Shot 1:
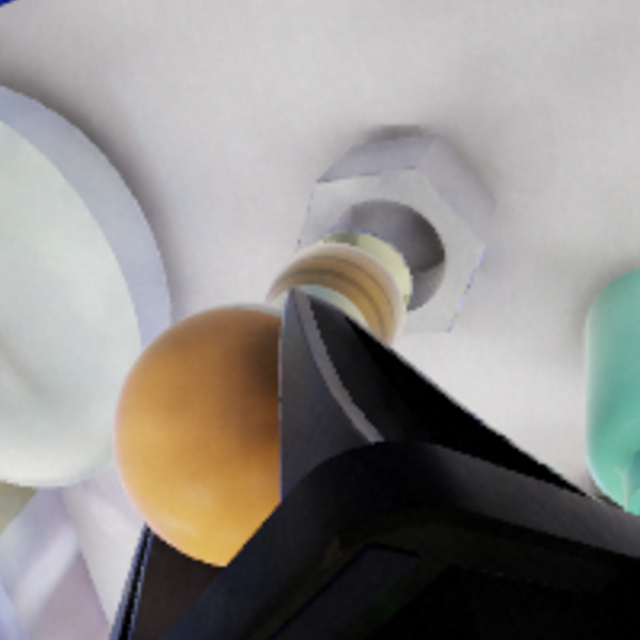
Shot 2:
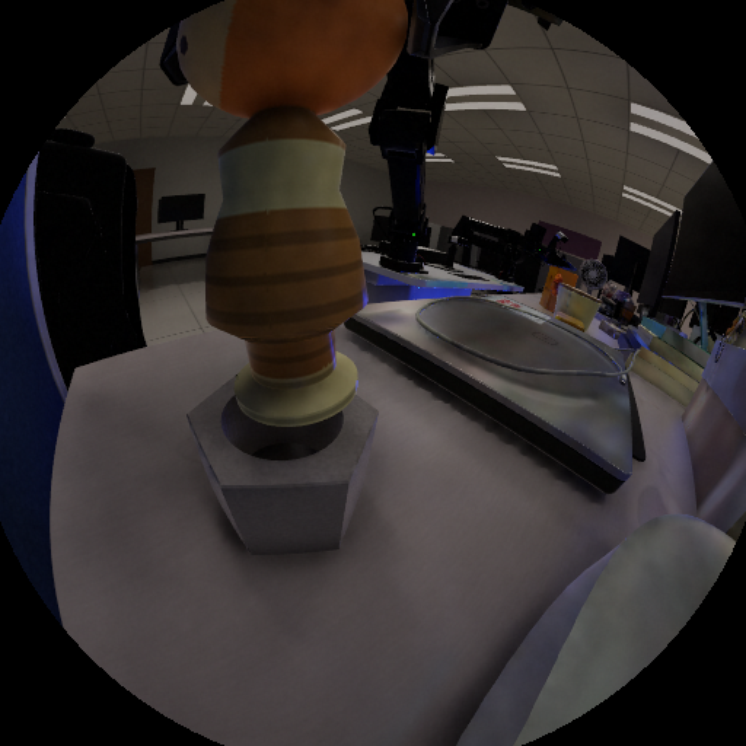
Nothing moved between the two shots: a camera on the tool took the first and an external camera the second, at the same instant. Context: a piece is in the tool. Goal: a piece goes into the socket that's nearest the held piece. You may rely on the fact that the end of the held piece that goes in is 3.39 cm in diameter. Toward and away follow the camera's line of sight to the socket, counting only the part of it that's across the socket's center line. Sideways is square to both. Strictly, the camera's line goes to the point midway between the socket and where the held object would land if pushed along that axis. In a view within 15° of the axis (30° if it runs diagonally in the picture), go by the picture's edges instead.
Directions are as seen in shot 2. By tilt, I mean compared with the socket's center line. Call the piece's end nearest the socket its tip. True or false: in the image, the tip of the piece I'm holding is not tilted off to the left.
True
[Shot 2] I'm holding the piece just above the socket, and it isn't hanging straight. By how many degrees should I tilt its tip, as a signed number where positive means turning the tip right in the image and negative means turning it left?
-7.2°
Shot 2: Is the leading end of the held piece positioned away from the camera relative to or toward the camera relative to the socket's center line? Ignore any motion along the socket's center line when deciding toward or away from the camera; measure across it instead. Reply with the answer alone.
Toward
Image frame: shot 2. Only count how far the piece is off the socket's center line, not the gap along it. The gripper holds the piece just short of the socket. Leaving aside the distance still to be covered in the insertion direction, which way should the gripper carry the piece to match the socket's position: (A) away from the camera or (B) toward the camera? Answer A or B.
A
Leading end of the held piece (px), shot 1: (355, 283)
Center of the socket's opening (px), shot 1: (384, 258)
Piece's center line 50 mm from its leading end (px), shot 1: (300, 358)
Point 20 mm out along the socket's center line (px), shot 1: (366, 289)
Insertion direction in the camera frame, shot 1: [0.31, -0.55, 0.77]
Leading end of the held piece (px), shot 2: (296, 384)
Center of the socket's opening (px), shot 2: (281, 413)
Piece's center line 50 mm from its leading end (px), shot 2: (281, 159)
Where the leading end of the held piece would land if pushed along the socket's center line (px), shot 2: (296, 422)
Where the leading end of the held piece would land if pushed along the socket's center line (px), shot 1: (366, 265)
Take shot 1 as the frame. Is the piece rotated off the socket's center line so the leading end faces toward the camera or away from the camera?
Away
